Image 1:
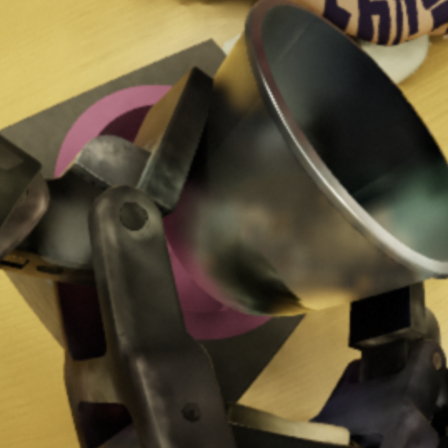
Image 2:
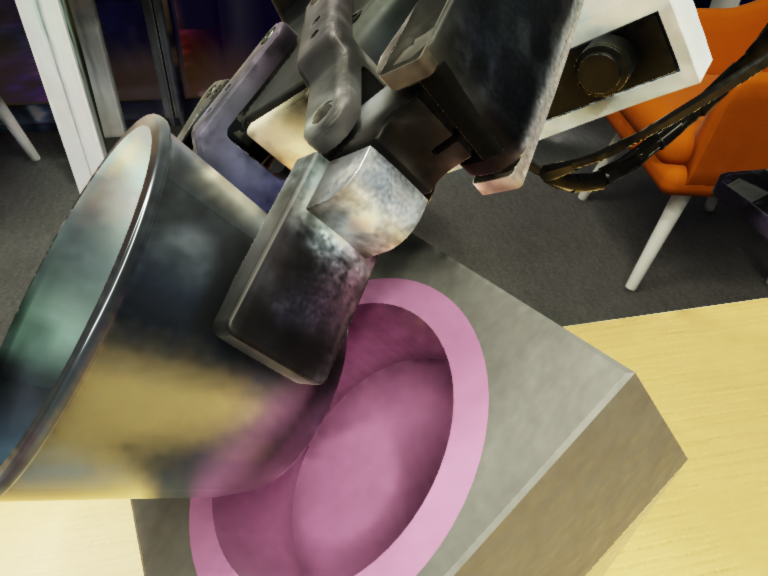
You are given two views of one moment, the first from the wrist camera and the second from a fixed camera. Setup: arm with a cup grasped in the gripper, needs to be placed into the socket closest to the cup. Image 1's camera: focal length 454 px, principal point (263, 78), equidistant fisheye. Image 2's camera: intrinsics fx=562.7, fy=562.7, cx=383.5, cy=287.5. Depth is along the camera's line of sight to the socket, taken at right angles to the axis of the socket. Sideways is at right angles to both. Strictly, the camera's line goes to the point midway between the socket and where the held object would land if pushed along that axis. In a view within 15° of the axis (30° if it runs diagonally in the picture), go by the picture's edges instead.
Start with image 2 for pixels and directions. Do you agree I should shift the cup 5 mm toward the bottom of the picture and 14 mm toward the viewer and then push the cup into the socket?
Not yet. Tilt the cup's back end 12 deg toward the top of the picture and 6 deg toward the viewer, pivoting on its leading end. Then make that move, and push it straight in.
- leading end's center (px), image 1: (238, 226)
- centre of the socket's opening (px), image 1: (194, 199)
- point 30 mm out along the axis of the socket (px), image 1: (241, 153)
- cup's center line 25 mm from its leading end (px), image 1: (298, 182)
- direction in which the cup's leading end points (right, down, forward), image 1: [-0.66, 0.62, 0.42]
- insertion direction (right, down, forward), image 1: [-0.53, 0.59, 0.61]
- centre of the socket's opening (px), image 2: (321, 429)
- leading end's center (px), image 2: (276, 372)
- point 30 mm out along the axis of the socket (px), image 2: (230, 371)
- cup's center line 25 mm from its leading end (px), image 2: (184, 339)
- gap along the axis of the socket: 10 mm
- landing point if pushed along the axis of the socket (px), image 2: (303, 390)
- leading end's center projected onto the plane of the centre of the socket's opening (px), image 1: (222, 238)

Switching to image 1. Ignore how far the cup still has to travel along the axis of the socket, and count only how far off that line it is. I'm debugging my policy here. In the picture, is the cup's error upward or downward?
Downward

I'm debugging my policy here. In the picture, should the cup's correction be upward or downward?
Upward
